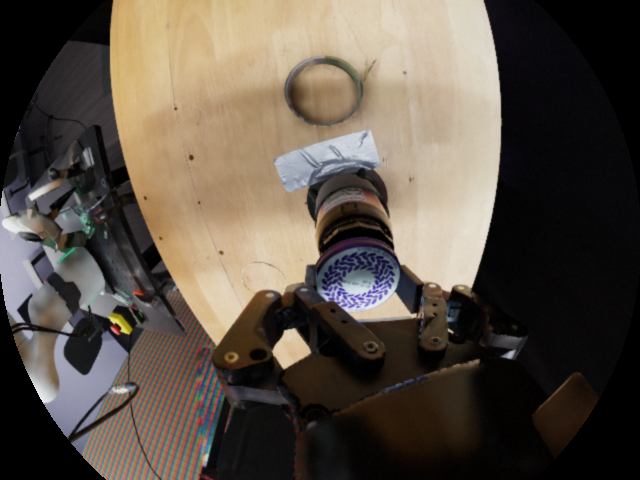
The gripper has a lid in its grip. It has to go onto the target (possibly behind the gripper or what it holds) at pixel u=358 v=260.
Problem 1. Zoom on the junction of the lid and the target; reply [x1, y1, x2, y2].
[280, 180, 430, 330]
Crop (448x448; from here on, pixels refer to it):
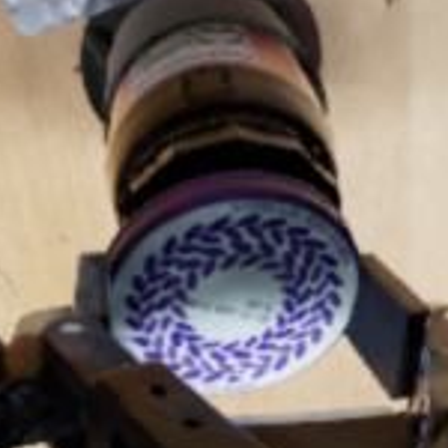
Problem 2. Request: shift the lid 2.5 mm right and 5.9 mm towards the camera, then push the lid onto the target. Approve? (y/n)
No. Swing the lid's rear end 4° left, pivoting on its leading end. Then make that move, and guide it straight on.
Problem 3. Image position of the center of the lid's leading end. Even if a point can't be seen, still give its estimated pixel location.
(230, 284)
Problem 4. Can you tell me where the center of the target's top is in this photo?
(233, 240)
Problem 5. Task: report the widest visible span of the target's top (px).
226 px
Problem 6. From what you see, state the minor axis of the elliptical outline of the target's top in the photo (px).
183 px
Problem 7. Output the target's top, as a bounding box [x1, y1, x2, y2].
[119, 137, 345, 324]
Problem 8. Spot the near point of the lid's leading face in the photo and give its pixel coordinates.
(213, 172)
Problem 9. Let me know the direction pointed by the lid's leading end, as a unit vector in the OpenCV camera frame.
[-0.02, -0.49, 0.87]
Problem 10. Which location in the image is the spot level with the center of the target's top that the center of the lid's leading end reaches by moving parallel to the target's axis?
(226, 259)
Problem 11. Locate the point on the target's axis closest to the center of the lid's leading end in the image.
(237, 265)
